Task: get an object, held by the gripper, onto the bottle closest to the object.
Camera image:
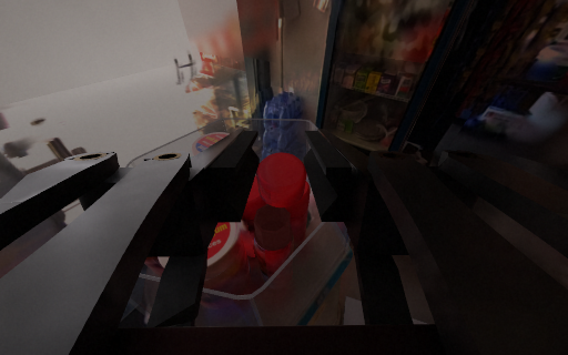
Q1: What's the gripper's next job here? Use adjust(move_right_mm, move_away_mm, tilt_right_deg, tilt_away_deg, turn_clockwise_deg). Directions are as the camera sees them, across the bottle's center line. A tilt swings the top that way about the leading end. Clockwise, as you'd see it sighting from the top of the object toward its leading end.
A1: adjust(-7.0, -12.5, 0, 9, 0)
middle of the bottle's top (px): [272, 217]
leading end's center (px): [281, 188]
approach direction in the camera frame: [0.01, 0.73, 0.68]
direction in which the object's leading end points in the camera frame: [-0.01, 0.61, 0.79]
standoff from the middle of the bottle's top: 13.3 mm
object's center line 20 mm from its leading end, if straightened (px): [280, 163]
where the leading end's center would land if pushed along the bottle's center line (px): [281, 201]
